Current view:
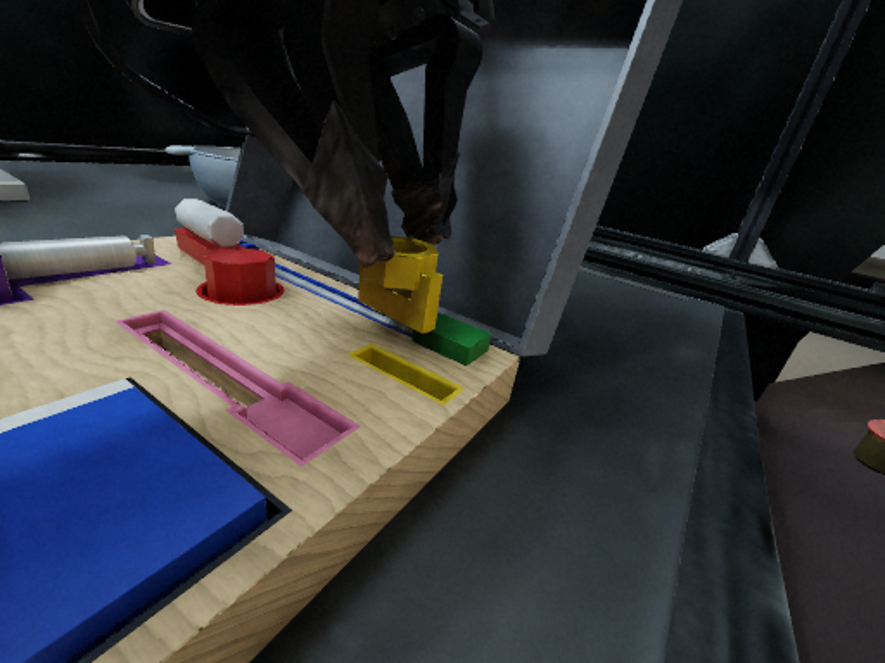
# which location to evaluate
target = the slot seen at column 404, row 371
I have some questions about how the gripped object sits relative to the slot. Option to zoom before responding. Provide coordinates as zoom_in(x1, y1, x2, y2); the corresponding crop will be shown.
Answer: zoom_in(250, 190, 520, 460)
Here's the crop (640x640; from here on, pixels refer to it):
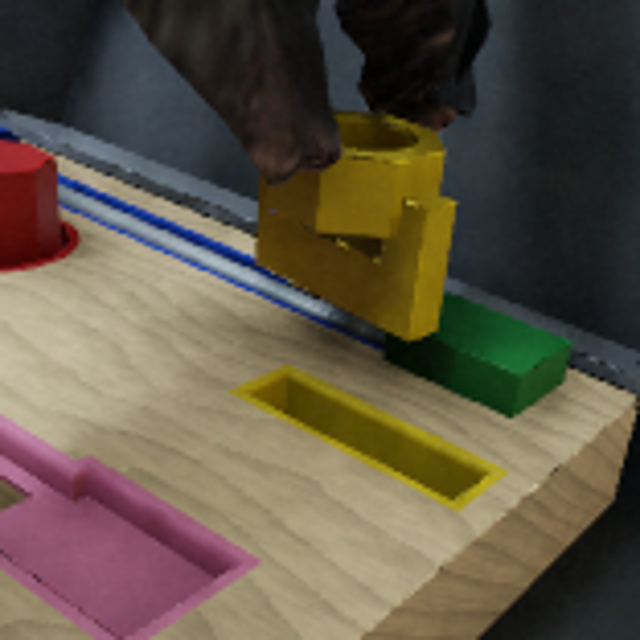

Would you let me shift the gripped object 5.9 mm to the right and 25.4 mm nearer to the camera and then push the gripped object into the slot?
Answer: No. Roll the gripped object 5° anticlockwise, as seen from its back end. Then make that move, and push it straight in.

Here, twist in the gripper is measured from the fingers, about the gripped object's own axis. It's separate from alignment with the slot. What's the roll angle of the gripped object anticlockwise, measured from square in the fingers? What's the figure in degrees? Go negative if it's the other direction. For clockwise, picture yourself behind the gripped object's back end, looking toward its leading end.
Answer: -6

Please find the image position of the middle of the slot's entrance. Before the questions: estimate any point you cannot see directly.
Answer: (364,430)

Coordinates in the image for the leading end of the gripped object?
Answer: (342,296)

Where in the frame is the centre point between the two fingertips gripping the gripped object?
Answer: (361,163)

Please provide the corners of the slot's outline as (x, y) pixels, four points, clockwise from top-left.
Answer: (245,391), (288,372), (490,471), (454,499)

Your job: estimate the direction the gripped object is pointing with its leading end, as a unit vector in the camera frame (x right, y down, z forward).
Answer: [-0.14, 0.88, 0.44]

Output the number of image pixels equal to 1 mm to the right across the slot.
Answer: 6.8

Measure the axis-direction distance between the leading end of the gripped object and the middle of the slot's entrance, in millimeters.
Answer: 9.9 mm

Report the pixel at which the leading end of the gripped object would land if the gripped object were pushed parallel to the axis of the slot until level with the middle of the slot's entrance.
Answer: (336,348)

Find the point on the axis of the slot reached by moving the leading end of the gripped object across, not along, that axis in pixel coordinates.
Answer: (371,372)

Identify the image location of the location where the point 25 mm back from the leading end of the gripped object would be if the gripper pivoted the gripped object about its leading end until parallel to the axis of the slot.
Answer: (357,150)
